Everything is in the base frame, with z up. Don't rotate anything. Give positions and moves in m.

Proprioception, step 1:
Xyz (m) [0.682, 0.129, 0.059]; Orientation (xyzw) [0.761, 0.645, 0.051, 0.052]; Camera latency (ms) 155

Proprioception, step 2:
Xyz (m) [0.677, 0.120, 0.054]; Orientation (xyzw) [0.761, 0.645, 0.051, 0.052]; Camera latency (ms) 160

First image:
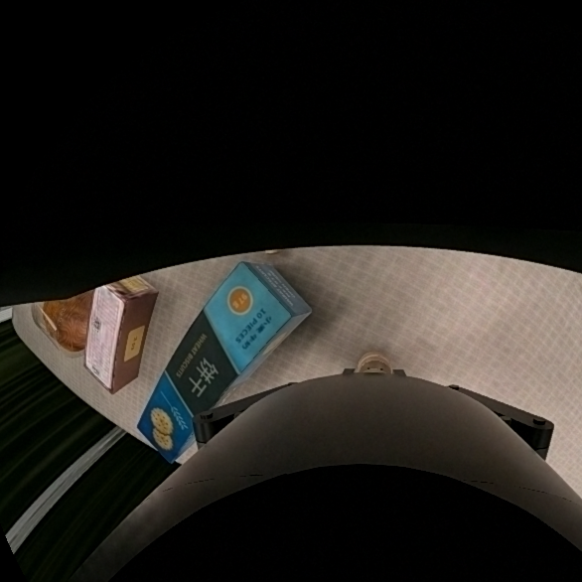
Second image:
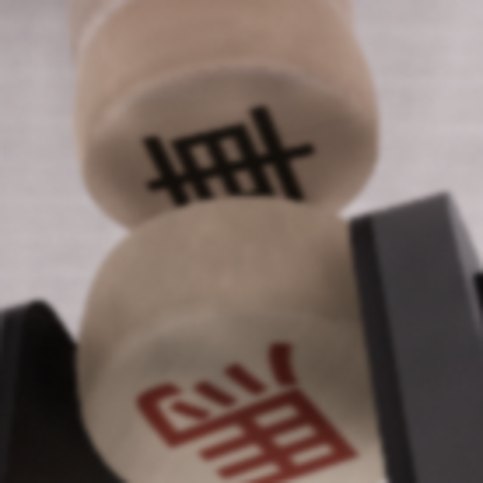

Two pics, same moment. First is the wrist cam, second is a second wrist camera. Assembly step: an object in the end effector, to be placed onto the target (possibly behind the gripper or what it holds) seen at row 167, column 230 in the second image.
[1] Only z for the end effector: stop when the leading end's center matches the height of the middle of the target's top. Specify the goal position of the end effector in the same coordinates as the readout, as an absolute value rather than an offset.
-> [0.677, 0.120, 0.043]
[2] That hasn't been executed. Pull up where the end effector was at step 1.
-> [0.682, 0.129, 0.059]
